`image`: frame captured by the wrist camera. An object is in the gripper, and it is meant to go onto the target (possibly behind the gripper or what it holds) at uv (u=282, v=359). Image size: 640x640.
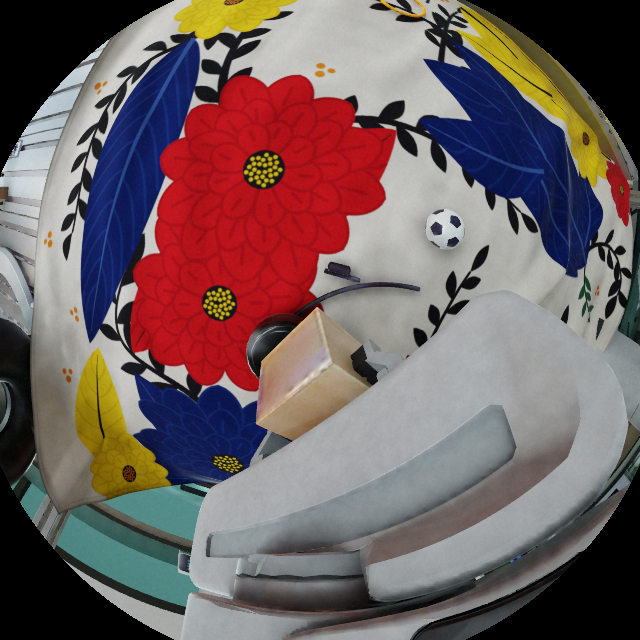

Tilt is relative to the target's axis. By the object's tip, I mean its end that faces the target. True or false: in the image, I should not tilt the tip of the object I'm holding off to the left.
True
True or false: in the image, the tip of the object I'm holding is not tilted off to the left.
False
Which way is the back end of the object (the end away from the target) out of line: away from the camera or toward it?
Away from the camera
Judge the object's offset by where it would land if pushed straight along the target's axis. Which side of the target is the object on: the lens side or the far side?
the lens side
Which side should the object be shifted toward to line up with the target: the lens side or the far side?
the far side
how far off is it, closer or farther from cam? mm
closer, 7.3 mm
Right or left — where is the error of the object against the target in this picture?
Right
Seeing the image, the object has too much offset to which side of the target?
The right
